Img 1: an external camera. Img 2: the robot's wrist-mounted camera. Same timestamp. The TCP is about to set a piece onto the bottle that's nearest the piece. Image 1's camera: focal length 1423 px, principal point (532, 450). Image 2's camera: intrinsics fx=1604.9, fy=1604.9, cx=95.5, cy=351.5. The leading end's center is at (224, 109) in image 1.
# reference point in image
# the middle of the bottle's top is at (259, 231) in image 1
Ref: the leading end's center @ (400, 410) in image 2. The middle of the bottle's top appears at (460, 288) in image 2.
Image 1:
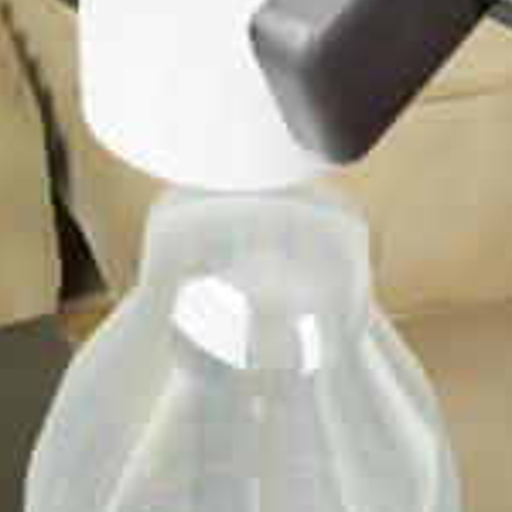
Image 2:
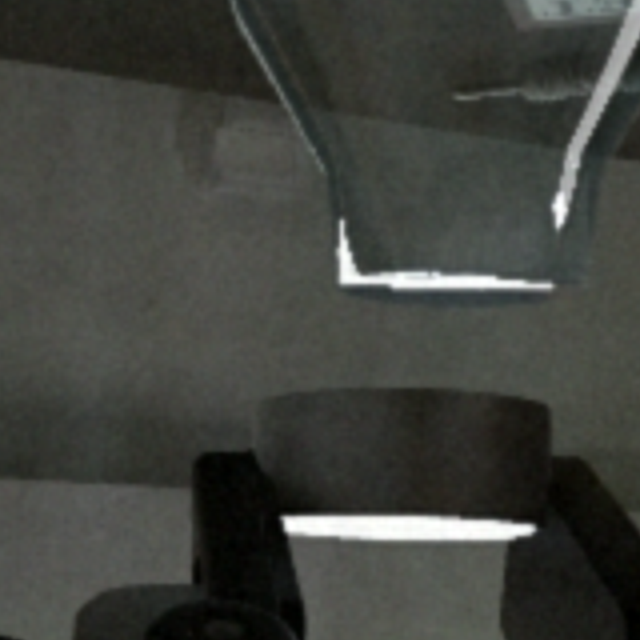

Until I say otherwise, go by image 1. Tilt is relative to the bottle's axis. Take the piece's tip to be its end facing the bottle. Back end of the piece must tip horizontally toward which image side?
Left

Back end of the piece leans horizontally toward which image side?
Right
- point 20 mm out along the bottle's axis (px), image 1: (265, 81)
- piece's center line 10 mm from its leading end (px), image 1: (228, 26)
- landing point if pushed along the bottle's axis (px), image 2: (401, 284)
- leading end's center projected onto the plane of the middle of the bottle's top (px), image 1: (222, 203)
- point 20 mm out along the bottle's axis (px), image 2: (459, 482)

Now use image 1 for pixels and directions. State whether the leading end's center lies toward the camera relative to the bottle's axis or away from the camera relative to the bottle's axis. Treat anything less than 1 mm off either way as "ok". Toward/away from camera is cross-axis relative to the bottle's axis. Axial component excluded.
away

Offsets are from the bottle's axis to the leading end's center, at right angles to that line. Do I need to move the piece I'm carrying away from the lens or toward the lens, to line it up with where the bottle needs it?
I need to move it toward the lens.

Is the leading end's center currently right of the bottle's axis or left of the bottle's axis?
left

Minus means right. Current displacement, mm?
4.2 mm
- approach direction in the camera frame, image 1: [-0.17, 0.66, 0.73]

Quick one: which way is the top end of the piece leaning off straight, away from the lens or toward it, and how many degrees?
Away from the lens, 2°
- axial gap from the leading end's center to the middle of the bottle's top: 13.0 mm
